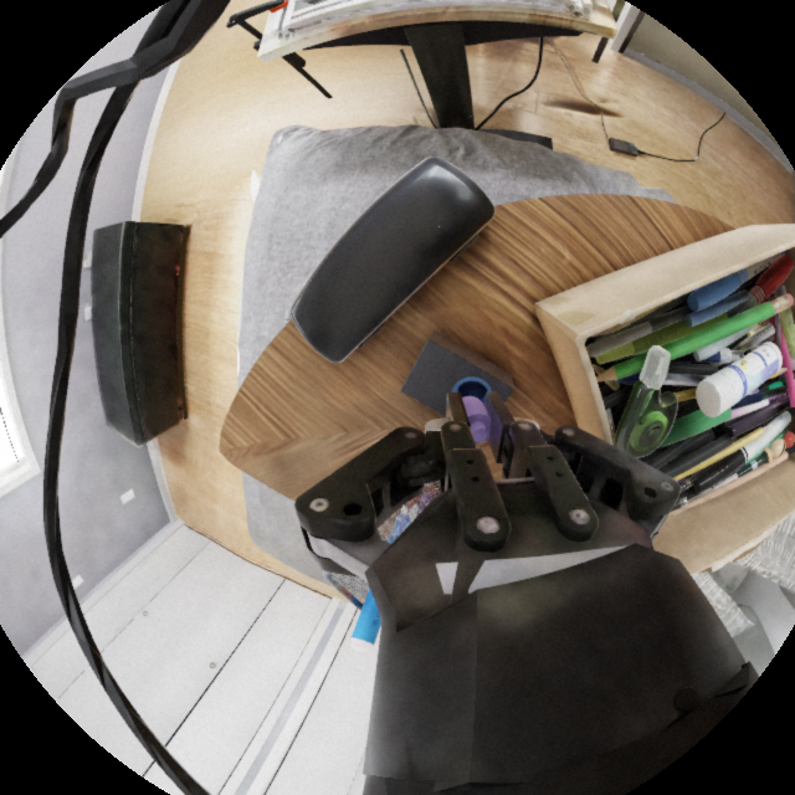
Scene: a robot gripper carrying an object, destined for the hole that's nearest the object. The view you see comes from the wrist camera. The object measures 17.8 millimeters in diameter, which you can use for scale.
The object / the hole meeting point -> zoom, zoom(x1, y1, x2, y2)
zoom(380, 340, 510, 470)
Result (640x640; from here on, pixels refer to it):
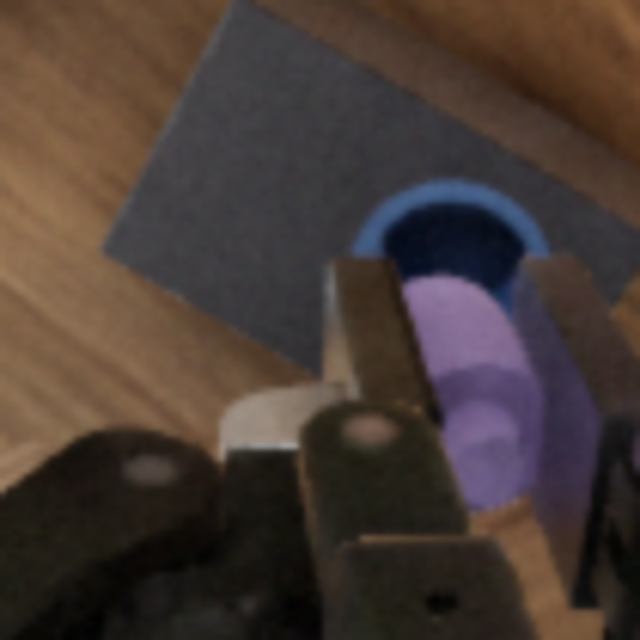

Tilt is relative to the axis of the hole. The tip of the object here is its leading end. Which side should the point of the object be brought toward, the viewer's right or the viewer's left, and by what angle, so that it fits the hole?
The viewer's right, 12°

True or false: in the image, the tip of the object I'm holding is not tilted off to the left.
False

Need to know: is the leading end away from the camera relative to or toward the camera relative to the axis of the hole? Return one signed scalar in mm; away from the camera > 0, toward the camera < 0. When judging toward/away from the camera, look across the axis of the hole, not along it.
-3.1

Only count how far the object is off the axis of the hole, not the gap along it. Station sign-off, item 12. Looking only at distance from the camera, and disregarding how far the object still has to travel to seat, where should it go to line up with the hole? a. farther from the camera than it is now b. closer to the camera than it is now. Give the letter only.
a

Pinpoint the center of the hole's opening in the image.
[451, 280]

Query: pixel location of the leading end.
[436, 340]

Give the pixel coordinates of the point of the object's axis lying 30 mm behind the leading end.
[481, 459]

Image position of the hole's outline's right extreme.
[533, 289]

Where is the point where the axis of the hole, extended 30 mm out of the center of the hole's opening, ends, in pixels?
[440, 377]

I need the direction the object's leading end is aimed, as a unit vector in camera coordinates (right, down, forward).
[0.06, -0.36, 0.93]

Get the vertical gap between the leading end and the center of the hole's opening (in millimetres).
26.8 mm

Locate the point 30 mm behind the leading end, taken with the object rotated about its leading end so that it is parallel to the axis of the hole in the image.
[420, 464]

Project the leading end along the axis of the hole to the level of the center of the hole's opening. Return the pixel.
[445, 257]
